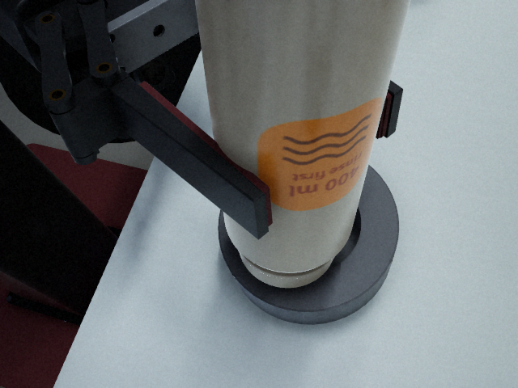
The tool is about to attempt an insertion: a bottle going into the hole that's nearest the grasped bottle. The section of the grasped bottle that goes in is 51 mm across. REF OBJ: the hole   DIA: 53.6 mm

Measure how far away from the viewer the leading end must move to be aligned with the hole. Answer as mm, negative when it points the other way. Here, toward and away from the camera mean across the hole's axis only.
11.3
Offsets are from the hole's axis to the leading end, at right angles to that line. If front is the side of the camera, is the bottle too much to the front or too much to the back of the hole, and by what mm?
Too much to the front, 11.3 mm.
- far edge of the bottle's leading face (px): x=280, y=202
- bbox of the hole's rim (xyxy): [253, 174, 361, 273]
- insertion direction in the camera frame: [0.12, 0.41, 0.90]
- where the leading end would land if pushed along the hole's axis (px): x=287, y=246
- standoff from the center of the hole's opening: 4.6 mm
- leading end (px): x=286, y=243
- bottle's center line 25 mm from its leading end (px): x=288, y=217
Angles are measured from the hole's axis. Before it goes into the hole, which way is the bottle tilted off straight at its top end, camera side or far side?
Far side
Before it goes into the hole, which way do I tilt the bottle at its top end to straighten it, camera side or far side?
Camera side
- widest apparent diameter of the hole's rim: 108 px
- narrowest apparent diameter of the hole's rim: 99 px
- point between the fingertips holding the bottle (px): x=333, y=164
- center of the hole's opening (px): x=306, y=221
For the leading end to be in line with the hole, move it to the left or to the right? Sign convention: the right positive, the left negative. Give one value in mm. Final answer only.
11.4
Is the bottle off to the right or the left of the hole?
It's off to the left.
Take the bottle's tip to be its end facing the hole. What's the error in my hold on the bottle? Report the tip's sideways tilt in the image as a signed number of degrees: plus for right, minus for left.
-7°
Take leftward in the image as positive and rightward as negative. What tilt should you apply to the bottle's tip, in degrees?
-7°
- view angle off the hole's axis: 22°
